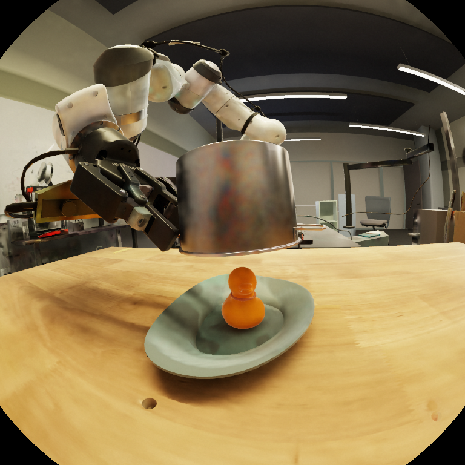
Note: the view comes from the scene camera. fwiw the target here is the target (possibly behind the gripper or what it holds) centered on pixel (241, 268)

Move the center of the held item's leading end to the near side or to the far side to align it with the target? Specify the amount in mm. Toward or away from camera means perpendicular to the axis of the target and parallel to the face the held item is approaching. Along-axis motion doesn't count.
Can't tell exactly from this view: somewhere between 2.0 mm to the near side and 11.0 mm to the far side. A closer look or another angle would help.

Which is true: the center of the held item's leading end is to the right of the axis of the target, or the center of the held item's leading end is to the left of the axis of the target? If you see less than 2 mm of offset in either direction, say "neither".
neither

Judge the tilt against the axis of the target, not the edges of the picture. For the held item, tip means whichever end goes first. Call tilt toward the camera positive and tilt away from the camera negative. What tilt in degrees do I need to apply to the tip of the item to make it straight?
-2.7°

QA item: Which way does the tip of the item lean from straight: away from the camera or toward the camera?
The tip leans 2.7° toward the camera.

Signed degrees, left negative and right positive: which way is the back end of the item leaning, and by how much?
-2.7°

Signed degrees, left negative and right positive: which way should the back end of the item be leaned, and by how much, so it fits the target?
+2.7°

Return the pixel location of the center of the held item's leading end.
[239, 244]

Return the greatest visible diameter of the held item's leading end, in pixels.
123

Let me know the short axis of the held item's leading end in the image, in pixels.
17

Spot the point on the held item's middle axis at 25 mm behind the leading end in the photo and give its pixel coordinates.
[237, 213]

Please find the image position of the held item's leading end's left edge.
[181, 249]

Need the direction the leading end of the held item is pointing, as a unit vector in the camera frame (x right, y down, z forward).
[0.09, 0.99, 0.07]

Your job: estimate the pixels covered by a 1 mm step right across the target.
1.2

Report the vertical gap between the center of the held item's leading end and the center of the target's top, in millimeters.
19.9

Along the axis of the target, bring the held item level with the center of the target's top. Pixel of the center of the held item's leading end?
[240, 268]
